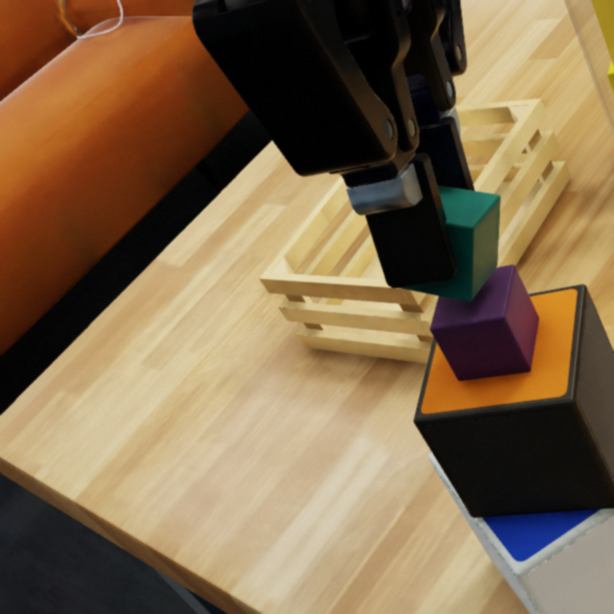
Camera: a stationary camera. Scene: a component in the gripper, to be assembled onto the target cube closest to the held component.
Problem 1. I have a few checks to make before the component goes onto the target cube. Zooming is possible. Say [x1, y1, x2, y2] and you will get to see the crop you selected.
[340, 150, 540, 350]
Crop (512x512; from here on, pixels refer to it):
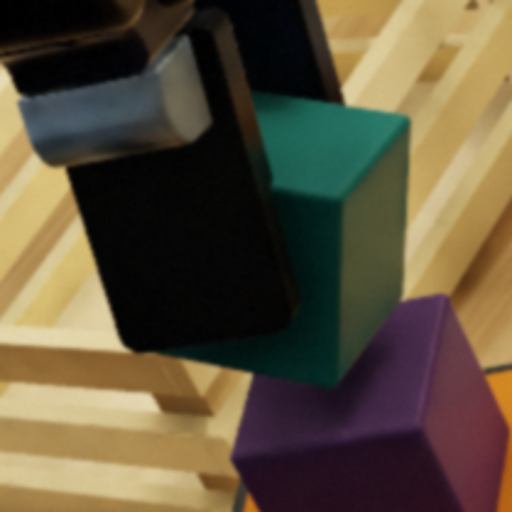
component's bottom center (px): [272, 326]
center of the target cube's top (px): [337, 373]
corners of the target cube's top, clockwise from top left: [262, 323], [448, 287], [420, 428], [225, 459]
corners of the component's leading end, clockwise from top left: [216, 264], [405, 299], [334, 393], [136, 353]
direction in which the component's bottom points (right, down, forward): [0.06, 0.86, 0.50]
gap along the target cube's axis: 10.5 mm
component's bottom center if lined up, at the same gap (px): [306, 311]
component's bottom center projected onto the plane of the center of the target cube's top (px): [304, 387]

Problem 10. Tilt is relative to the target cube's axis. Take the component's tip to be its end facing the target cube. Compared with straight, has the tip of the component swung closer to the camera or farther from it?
closer

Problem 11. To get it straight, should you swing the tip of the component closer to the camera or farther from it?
farther

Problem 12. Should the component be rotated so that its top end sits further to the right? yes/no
no

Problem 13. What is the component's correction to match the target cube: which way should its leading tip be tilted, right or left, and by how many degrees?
Right, 24 degrees

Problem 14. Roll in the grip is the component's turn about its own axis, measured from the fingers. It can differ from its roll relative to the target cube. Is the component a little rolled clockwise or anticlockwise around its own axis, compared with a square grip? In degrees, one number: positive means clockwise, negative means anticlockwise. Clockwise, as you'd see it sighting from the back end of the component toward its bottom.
7

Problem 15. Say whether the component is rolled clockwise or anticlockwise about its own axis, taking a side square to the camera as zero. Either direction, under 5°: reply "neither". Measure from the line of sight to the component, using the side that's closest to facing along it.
clockwise

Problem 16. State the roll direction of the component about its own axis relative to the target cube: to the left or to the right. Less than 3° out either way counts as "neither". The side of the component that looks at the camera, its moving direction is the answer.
left

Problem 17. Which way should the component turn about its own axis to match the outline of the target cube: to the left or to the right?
right
